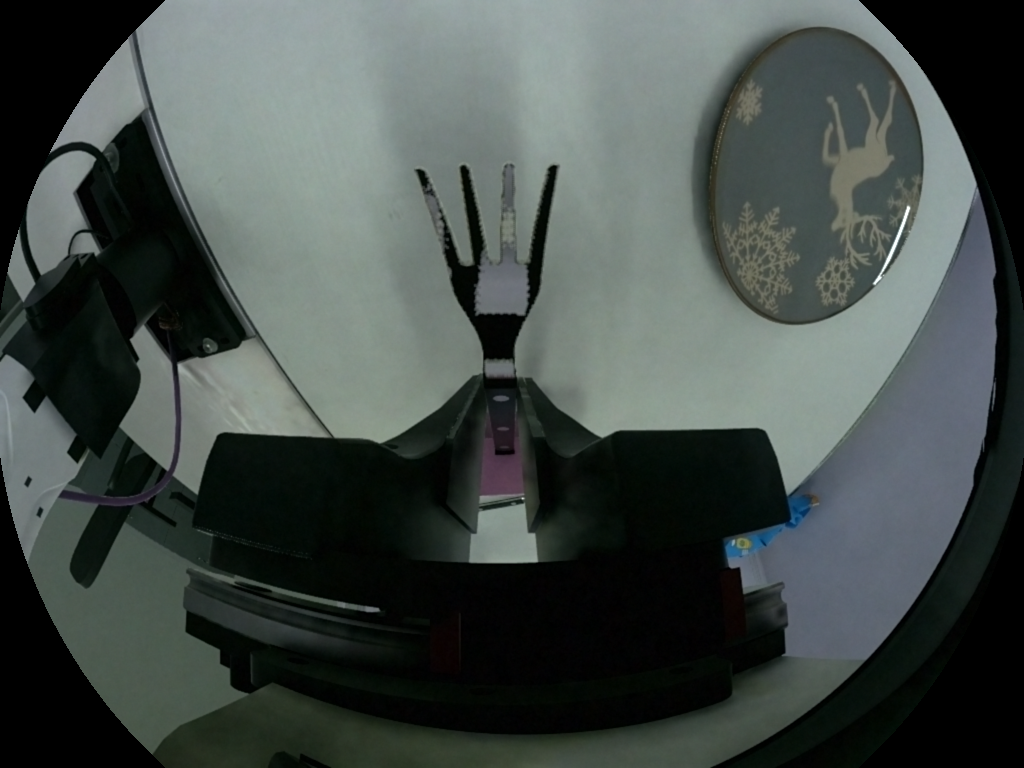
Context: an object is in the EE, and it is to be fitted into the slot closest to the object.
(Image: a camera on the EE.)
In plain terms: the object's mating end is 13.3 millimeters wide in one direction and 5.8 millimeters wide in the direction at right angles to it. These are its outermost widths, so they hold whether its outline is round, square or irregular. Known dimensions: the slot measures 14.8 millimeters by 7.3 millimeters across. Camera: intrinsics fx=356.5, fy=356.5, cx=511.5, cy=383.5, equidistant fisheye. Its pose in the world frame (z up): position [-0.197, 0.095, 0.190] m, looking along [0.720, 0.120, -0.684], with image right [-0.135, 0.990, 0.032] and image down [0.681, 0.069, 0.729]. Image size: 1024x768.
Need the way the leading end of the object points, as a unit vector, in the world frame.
[0.93, 0.13, -0.36]
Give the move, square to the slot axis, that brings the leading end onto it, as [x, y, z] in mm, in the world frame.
[0.8, -0.2, 1.6]
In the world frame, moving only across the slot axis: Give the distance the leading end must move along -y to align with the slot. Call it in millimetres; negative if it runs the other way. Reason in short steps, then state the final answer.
Move right ≈ -0.3 mm, along [-0.14, 0.99, 0.03]
Move toward the bottom of the picture ≈ 1.7 mm, along [0.41, 0.03, 0.91]
y: -0.3 × 0.99 + 1.7 × 0.03 = -0.2 mm
Answer: 0.2
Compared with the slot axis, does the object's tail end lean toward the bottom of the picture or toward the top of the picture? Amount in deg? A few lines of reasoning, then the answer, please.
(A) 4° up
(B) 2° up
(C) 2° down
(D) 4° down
Leading end at [504, 447]
50 mm back along its center line: [503, 427]
If it were straight, that would be at [502, 433]
The difference has a component of 5.6 px toward the top of the picture
At about 1.77 px/mm, that's 5.6 / 1.77 = 3.2 mm
Its tail end leans asin(3.2 / 50) = 4° that way, so its leading end points toward the bottom of the picture
Answer: A
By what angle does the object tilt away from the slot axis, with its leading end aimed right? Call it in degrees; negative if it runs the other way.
0
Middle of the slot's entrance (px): [504, 449]
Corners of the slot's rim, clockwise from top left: [493, 444], [514, 444], [515, 454], [493, 455]
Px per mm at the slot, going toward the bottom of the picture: 1.4
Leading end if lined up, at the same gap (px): [504, 449]
